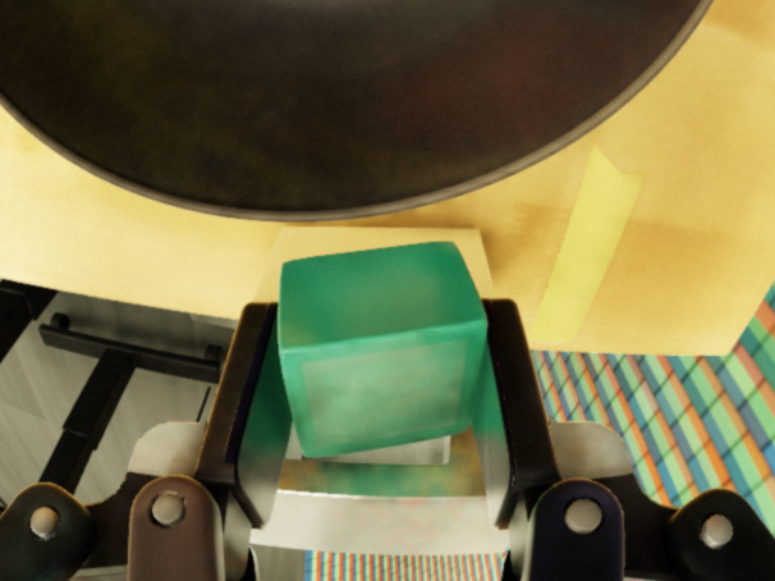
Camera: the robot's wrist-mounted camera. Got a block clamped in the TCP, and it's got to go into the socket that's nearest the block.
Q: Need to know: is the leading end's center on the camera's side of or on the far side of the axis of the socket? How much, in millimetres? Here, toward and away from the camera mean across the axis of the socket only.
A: 0.0 mm

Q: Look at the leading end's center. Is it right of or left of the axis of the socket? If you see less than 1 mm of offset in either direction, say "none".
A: right

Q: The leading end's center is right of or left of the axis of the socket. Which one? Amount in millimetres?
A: right, 2.4 mm

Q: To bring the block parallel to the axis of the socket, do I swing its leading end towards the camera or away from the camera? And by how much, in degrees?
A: towards, 0.4°

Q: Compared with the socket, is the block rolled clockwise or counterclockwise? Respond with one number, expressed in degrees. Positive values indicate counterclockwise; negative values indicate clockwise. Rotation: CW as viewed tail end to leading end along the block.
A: 13.7

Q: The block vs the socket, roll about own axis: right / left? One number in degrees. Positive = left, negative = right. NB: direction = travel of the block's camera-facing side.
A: -13.7

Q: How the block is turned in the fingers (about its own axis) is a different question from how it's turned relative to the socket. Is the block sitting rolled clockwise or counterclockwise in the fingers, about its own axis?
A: counterclockwise

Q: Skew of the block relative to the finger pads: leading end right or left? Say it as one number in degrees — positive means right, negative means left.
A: -1.3

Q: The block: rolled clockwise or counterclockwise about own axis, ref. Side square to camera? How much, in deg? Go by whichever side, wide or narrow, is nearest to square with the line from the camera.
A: counterclockwise, 11.1°

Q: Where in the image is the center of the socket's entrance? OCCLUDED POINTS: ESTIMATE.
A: [370, 415]

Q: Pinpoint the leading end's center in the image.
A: [381, 406]

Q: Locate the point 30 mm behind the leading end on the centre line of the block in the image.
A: [380, 301]

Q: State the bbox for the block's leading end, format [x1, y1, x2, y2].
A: [295, 356, 476, 463]

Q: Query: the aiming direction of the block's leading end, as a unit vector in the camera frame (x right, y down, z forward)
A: [0.00, 0.83, 0.55]

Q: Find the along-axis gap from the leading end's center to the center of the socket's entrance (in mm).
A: 3.4 mm

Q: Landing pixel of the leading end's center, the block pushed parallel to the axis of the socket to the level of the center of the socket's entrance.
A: [381, 415]
